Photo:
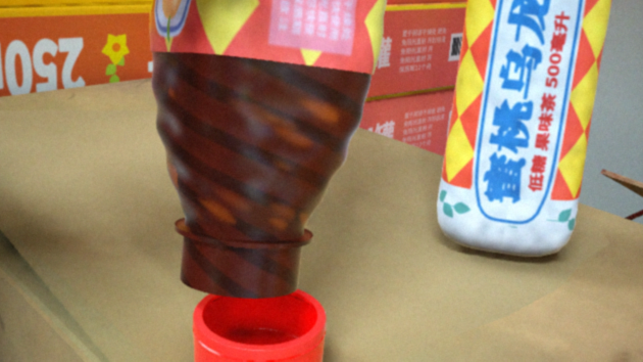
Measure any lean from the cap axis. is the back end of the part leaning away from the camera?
yes

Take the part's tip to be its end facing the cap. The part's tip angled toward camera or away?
toward

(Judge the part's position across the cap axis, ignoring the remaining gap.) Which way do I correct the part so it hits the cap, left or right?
right

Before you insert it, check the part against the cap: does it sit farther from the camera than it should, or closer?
Closer

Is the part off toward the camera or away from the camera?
toward the camera

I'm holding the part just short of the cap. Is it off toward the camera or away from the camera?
It's off toward the camera.

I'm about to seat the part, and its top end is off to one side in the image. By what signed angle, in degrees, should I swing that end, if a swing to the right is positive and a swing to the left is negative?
-4°

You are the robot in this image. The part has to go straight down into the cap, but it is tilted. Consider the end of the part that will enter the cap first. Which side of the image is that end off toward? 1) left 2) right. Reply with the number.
1
